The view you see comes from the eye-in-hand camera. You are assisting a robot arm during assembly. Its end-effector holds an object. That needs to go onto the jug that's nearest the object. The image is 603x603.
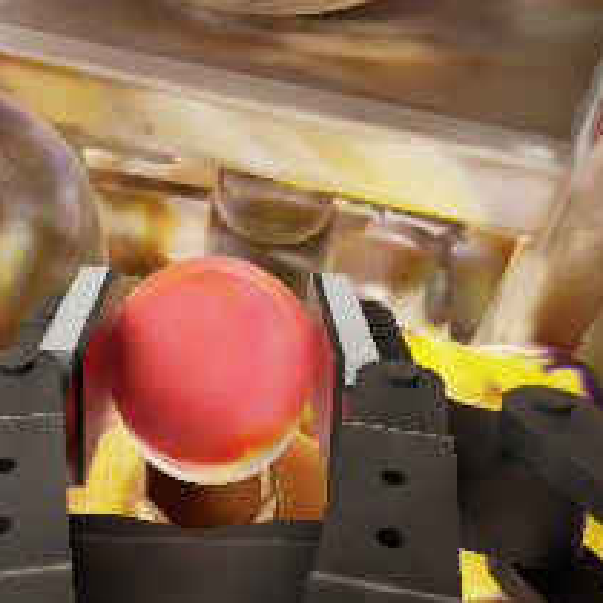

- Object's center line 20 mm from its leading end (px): (212, 353)
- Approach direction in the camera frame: [-0.04, 0.72, 0.70]
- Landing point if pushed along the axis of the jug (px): (208, 442)
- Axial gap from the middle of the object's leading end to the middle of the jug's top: 24.5 mm
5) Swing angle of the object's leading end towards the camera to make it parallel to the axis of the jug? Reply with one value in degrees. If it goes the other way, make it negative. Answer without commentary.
+15
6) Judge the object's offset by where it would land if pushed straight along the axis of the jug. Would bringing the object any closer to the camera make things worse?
No
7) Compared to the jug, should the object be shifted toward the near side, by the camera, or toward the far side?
Toward the near side, 5.3 mm.
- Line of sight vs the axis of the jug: 24 deg
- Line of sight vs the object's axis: 14 deg
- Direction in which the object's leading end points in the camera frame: [-0.02, 0.51, 0.86]
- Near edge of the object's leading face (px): (207, 485)
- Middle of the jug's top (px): (206, 467)
